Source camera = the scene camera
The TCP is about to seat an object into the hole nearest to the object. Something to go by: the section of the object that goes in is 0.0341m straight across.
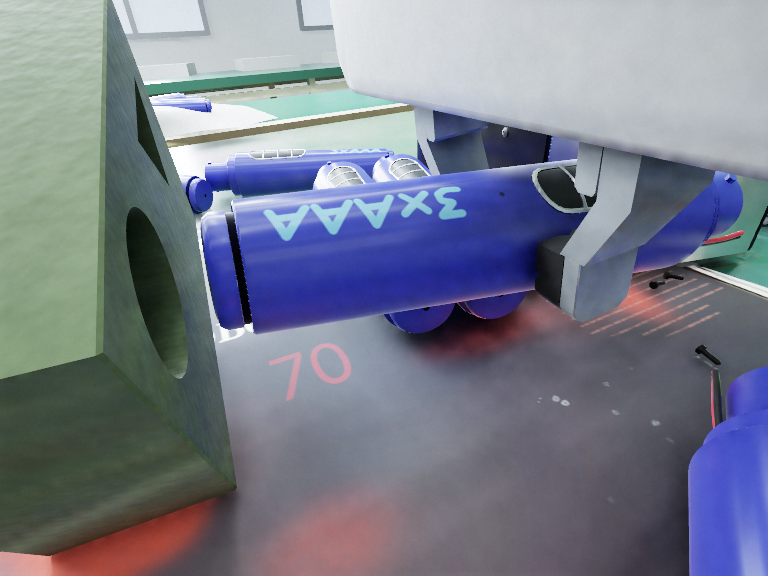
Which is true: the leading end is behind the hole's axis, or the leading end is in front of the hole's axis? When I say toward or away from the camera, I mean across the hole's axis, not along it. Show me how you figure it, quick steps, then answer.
Leading end at (207, 273), hole at (161, 293)
Gap along the axis ≈ 8.7 mm
Pushed straight in, it lands at (166, 282)
Its miss has a component of 7.9 px away from the viewer
Scale that way ≈ 1.01 px/mm
Offset = 7.9 / 1.01 = 7.8 mm
=> Behind
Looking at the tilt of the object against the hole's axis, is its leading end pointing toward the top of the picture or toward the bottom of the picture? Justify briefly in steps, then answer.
Leading end at (207, 273)
50 mm back along its center line: (403, 245)
If it were straight, that would be at (405, 232)
The difference has a component of 13.1 px toward the bottom of the picture
At about 3.74 px/mm, that's 13.1 / 3.74 = 3.5 mm
Its back end leans asin(3.5 / 50) = 4° that way, so its leading end points toward the top of the picture
=> Up
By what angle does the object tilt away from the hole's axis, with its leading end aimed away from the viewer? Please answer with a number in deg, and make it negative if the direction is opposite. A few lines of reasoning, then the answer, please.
If it were straight, the object would be seen about 84° from end-on
It's seen about 87° from end-on
Its back end leans 87 - 84 = 3° away from the viewer, so its leading end points toward the viewer
=> -3
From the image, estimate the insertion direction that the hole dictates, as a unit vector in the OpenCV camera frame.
[-0.93, 0.23, -0.28]
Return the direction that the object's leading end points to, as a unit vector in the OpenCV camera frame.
[-0.93, 0.16, -0.34]
